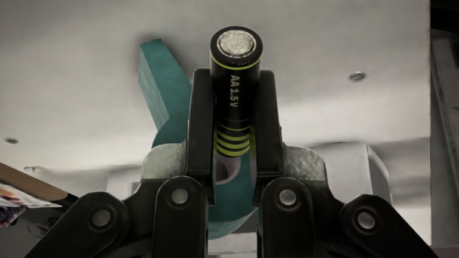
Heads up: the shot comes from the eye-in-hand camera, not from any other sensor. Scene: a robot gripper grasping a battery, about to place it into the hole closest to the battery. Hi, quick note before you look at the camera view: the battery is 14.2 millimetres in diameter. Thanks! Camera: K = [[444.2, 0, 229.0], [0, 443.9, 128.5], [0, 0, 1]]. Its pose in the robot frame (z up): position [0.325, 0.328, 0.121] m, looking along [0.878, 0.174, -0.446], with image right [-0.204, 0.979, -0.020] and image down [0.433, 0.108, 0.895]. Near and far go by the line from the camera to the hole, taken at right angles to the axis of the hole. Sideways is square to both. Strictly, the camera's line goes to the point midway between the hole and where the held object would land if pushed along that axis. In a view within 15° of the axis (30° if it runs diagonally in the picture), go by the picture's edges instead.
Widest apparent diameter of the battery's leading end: 37 px
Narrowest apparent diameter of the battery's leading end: 32 px

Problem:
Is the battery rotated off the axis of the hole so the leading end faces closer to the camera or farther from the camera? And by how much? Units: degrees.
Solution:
Closer, 2.7°

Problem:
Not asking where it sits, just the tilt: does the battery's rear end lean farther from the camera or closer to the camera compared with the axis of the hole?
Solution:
Farther
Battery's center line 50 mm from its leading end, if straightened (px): (271, 65)
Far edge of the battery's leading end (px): (238, 129)

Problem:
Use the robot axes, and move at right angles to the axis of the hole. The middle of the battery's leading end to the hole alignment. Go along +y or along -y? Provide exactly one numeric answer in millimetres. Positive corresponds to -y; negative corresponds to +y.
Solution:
3.1
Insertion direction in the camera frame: [-0.20, 0.43, 0.88]
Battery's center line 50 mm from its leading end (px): (236, 44)
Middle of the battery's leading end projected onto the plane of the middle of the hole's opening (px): (222, 160)

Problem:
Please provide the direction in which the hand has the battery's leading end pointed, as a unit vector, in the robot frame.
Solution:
[0.98, 0.18, 0.12]
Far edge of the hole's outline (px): (223, 140)

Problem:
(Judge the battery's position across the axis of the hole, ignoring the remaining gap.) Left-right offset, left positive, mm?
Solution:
-3.0 mm

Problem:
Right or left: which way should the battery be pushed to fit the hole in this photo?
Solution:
It should be pushed to the left.
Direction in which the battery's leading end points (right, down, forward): [-0.02, 0.55, 0.83]

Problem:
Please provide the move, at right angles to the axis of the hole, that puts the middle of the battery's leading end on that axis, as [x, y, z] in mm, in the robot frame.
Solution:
[0.0, -3.1, -0.4]

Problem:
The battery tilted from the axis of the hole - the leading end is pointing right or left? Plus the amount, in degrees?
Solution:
Right, 12.5°

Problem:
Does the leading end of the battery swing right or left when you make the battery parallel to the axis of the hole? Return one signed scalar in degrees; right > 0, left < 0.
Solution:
-12.5
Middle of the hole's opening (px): (214, 159)
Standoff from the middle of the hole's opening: 16.8 mm
